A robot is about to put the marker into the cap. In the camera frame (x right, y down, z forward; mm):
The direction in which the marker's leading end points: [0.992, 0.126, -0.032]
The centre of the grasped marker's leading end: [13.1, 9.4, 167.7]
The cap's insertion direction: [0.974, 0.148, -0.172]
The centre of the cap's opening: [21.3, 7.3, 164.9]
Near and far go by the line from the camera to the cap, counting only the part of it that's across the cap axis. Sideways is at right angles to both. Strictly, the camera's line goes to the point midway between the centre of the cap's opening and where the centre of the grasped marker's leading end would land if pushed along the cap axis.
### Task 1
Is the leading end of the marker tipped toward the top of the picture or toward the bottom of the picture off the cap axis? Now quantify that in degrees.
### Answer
2 degrees up
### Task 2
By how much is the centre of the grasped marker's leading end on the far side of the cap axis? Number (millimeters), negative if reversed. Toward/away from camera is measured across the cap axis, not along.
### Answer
+1.6
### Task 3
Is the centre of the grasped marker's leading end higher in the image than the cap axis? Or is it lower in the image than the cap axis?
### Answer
Lower
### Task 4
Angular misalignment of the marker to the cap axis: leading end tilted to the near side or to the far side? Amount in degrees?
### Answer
8 degrees to the far side
